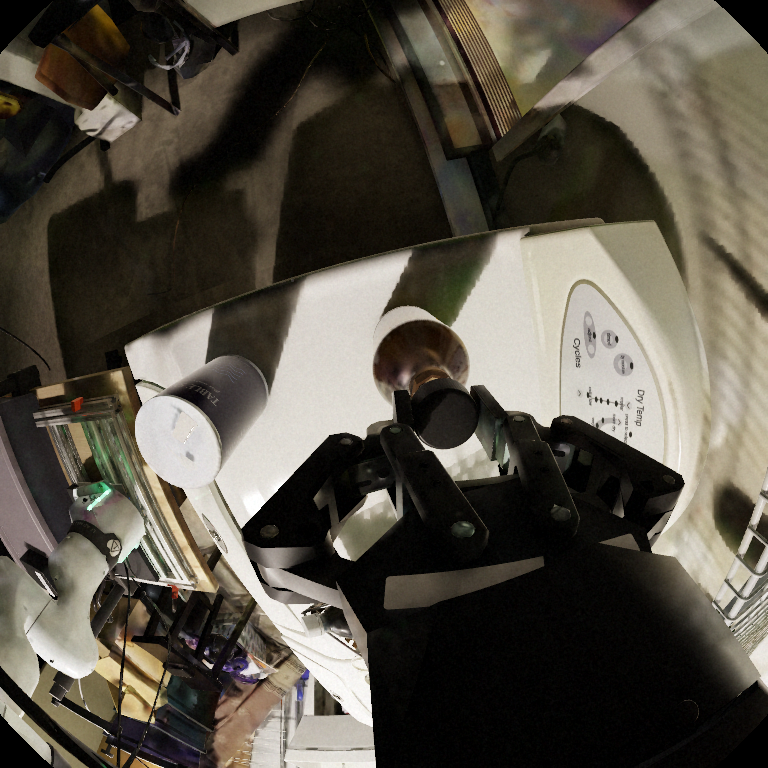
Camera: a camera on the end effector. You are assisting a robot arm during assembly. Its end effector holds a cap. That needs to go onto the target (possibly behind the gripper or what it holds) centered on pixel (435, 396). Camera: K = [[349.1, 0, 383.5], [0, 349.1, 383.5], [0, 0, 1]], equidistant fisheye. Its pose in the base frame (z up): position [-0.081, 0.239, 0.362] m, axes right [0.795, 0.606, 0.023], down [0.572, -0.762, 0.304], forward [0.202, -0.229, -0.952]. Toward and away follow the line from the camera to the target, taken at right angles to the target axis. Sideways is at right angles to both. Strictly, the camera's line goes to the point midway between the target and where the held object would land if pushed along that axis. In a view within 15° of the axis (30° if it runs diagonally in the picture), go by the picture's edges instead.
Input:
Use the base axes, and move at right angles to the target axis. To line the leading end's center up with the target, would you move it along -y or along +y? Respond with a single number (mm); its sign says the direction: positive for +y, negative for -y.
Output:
-1.1
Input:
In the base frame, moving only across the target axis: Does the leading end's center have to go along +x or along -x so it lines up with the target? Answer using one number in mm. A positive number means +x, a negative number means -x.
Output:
2.3
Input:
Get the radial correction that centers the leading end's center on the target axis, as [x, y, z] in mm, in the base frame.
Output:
[2.3, -1.1, 0.0]
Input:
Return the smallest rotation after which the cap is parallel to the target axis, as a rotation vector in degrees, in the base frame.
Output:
[-1, -1, 0]
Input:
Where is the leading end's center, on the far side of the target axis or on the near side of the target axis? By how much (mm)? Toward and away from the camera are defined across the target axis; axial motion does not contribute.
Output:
2.5 mm to the near side
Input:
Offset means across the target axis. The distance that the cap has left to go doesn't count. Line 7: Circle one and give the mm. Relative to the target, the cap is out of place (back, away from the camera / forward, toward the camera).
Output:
Forward, toward the camera, 2.5 mm
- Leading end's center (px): (441, 408)
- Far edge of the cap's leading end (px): (452, 433)
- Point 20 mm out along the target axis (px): (442, 410)
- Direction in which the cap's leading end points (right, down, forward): [-0.03, -0.33, 0.94]
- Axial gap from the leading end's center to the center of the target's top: 22.5 mm
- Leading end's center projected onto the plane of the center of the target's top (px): (433, 392)
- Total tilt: 1°
